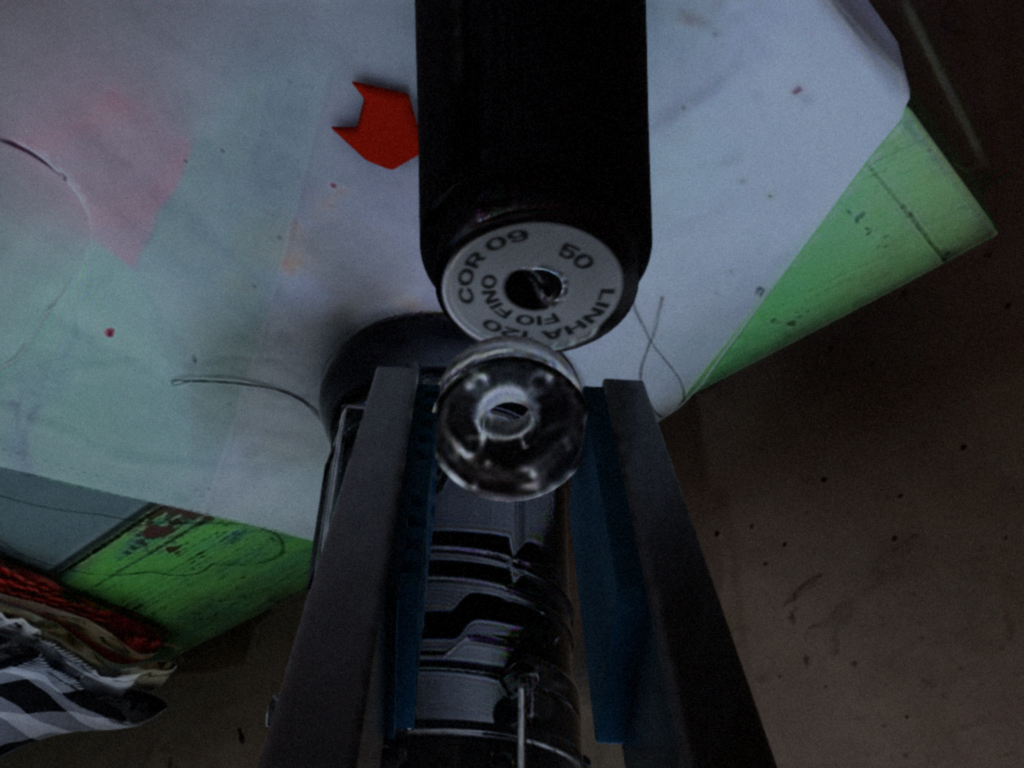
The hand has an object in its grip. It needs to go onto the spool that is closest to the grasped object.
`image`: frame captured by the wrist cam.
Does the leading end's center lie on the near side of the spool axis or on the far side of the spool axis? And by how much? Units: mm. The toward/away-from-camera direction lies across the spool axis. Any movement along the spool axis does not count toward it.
far side, 2.3 mm
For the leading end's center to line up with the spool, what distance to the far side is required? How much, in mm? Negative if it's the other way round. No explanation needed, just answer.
-2.3
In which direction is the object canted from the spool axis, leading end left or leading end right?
left
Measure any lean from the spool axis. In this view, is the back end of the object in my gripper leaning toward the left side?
No
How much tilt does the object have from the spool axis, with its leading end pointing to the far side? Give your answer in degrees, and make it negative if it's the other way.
+25
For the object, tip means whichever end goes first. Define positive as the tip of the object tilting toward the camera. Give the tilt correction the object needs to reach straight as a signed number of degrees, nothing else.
25
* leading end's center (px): [508, 401]
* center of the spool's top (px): [536, 288]
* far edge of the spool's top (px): [535, 355]
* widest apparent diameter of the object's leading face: 145 px
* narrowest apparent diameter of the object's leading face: 130 px
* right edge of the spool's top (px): [639, 287]
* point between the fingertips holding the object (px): [506, 444]
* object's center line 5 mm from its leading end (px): [509, 417]
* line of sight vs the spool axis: 45 deg
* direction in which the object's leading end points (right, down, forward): [-0.03, -0.42, 0.91]
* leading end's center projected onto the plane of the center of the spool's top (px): [509, 298]
